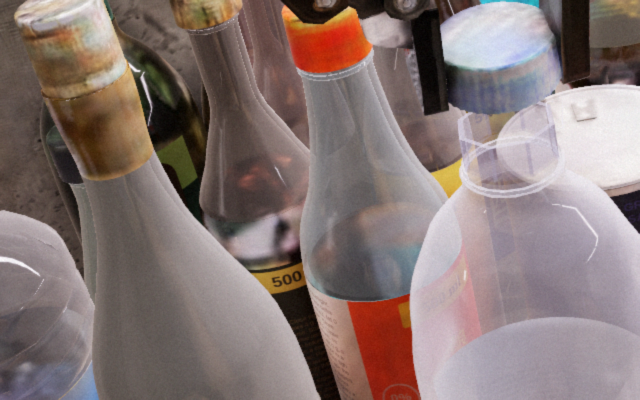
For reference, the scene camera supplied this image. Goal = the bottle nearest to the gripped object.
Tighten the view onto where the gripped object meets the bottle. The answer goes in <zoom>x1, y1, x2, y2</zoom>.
<zoom>420, 0, 640, 220</zoom>
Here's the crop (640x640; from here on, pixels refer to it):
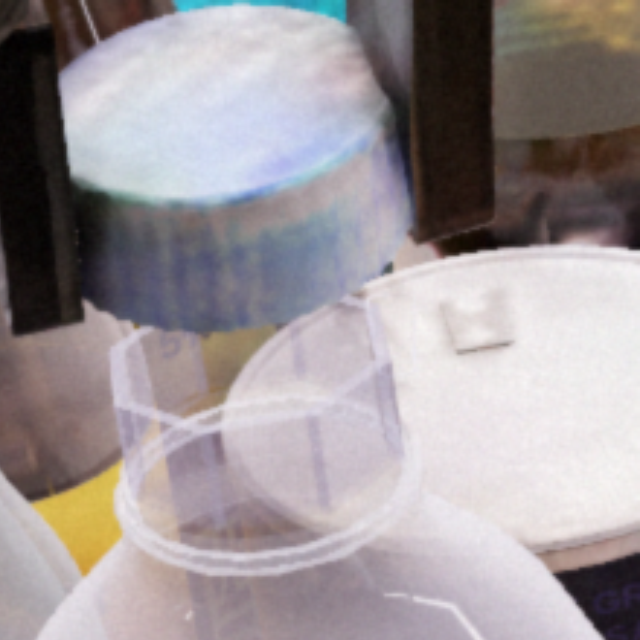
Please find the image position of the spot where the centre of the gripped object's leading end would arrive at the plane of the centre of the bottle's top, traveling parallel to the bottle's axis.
(250, 353)
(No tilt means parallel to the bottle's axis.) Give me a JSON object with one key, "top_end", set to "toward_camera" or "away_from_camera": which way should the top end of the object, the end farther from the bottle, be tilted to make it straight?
{"top_end": "away_from_camera"}
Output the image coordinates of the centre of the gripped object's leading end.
(230, 226)
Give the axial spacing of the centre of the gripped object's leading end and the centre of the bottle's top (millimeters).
13.8
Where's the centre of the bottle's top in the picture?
(247, 354)
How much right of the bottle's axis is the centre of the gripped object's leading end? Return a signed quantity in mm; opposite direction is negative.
+0.3
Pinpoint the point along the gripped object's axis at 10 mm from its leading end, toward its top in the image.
(219, 136)
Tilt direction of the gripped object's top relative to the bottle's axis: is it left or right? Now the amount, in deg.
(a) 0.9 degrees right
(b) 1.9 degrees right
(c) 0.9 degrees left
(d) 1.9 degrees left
b
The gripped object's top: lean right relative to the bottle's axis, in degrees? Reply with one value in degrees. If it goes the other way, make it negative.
+1.9
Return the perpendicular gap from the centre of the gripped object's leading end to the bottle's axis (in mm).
0.3
